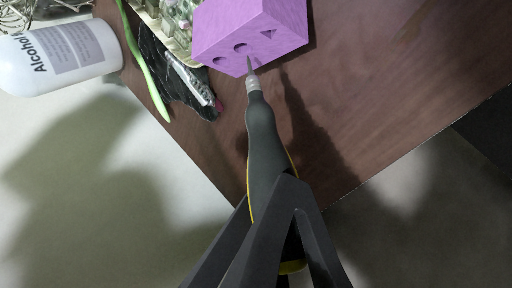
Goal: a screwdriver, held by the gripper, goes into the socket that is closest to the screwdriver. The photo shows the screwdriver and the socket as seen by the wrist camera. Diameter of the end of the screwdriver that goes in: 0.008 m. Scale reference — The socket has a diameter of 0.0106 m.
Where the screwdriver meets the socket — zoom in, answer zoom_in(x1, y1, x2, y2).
zoom_in(200, 10, 300, 110)
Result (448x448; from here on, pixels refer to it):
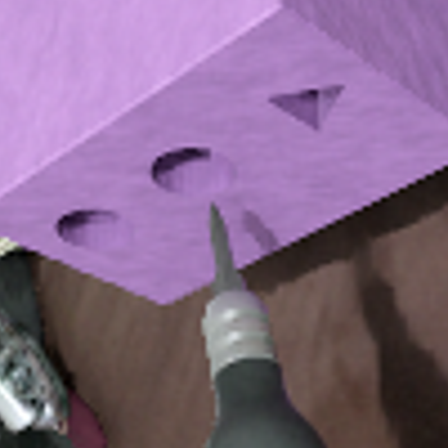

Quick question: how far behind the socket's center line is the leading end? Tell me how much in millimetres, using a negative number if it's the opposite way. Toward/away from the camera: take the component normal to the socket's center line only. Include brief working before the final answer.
Leading end at (213, 204), socket at (193, 172)
Gap along the axis ≈ 4.6 mm
Pushed straight in, it lands at (213, 169)
Its miss has a component of 3.1 px toward the viewer
Scale that way ≈ 4.55 px/mm
Offset = 3.1 / 4.55 = 0.7 mm
Answer: -0.7

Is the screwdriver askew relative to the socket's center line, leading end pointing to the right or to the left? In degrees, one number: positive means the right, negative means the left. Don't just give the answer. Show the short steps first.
Leading end at (213, 204)
30 mm back along its center line: (255, 415)
If it were straight, that would be at (213, 438)
The difference has a component of 40.1 px to the right
At about 8.8 px/mm, that's 40.1 / 8.8 = 4.6 mm
Its back end leans asin(4.6 / 30) = 9° that way, so its leading end points to the left
Answer: -9

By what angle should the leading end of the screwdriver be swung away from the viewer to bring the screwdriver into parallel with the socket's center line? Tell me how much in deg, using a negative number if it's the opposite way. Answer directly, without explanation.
-10
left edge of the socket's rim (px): (150, 172)
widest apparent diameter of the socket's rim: 87 px
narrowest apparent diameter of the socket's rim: 48 px
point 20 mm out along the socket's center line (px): (193, 324)
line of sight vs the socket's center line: 58°
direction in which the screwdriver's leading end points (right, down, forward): [-0.17, -0.90, 0.39]
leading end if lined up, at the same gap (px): (193, 207)
